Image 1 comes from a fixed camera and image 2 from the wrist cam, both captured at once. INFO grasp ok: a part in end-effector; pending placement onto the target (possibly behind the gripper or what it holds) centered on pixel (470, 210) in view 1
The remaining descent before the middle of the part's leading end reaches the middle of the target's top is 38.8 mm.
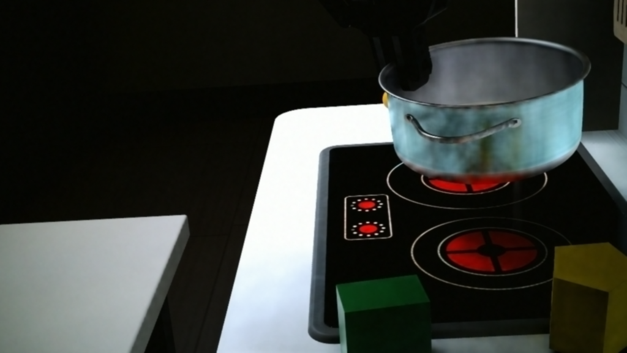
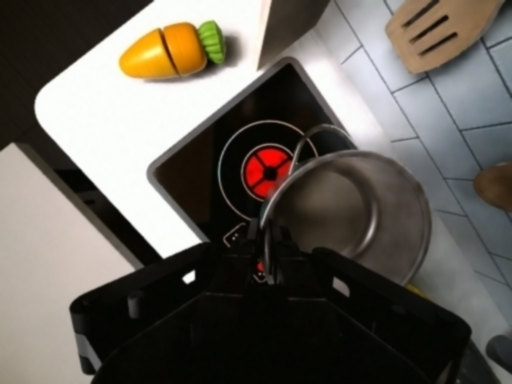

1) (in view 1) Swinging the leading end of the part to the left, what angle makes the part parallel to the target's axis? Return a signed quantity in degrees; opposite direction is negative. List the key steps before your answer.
Leading end at (486, 150)
50 mm back along its center line: (482, 72)
If it were straight, that would be at (486, 71)
The difference has a component of 3.9 px to the left
At about 1.73 px/mm, that's 3.9 / 1.73 = 2.3 mm
Its back end leans asin(2.3 / 50) = 3° that way, so its leading end points to the right
Answer: +3

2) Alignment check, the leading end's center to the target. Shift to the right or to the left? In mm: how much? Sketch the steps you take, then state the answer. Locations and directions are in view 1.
Leading end at (486, 150), target at (470, 210)
Gap along the axis ≈ 38.8 mm
Pushed straight on, it lands at (486, 208)
Its miss has a component of 16.3 px to the right
Scale that way ≈ 1.62 px/mm
Offset = 16.3 / 1.62 = 10.1 mm
Answer: 10.1 mm left

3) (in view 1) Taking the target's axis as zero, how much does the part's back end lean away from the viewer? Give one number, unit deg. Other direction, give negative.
-4

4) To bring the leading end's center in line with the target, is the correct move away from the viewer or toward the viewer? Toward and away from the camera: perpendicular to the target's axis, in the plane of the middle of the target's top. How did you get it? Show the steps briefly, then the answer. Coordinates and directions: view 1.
View 1: leading end at (486, 150), target at (470, 210)
View 2: leading end at (318, 217), target at (298, 216)
Let g be the gap along the axis, d the offset away from view 1's camera, and s the offset to the right in view 1
s ≈ 10.1 mm
In view 1 it looks 36.4 mm out along the axis: 0.91 g + 0.41 d = 36.4
In view 2 it looks 15.4 mm out along the axis: 0.36 g - 0.86 d + 0.36 s = 15.4
Solving: g = 38.8 mm, d = 2.6 mm
Answer: Toward

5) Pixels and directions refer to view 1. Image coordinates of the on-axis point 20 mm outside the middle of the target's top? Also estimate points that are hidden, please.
(469, 180)

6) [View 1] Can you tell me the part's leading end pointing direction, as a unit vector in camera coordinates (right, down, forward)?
[0.13, 0.90, 0.42]

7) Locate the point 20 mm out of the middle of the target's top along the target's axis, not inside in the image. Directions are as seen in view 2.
(304, 220)

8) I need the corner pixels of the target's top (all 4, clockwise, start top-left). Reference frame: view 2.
(149, 173), (290, 60), (423, 252), (305, 349)

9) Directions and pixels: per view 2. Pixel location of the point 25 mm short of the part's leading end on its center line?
(330, 227)

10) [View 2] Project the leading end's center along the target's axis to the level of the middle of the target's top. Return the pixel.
(305, 209)
